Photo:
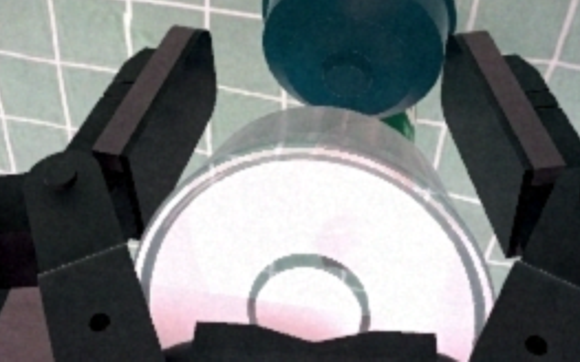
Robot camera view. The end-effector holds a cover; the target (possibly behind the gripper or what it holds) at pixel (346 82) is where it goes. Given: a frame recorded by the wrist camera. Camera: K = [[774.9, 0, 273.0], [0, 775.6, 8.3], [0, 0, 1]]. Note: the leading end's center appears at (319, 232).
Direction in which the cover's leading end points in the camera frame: [0.13, -0.19, 0.97]
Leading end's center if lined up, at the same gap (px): (321, 238)
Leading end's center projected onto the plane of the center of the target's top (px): (345, 76)
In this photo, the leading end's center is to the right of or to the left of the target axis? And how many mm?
0.4 mm left
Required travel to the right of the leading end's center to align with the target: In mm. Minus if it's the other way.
0.4
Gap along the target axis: 43.0 mm
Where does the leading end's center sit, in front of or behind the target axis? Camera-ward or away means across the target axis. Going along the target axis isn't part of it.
In front
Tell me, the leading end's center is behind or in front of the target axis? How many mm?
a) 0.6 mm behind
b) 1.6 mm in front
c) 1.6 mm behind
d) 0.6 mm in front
b
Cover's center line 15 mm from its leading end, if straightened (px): (307, 306)
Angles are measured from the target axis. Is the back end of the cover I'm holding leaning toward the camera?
Yes.
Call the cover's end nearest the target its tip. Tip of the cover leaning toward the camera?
No
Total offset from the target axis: 1.6 mm
